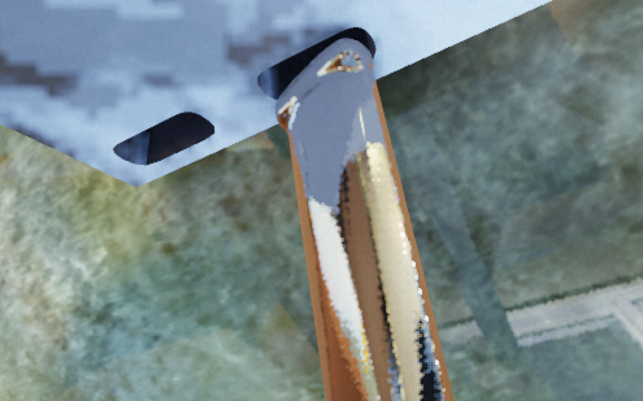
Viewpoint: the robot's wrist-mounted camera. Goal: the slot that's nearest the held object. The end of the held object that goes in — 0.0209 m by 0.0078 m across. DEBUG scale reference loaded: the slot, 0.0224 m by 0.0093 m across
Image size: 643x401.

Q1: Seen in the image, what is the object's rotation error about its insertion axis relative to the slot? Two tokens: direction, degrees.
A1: anticlockwise 22
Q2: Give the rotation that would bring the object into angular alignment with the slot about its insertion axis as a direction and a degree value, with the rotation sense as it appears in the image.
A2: clockwise 22 deg
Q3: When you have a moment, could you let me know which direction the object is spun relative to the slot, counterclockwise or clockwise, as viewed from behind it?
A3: Counterclockwise
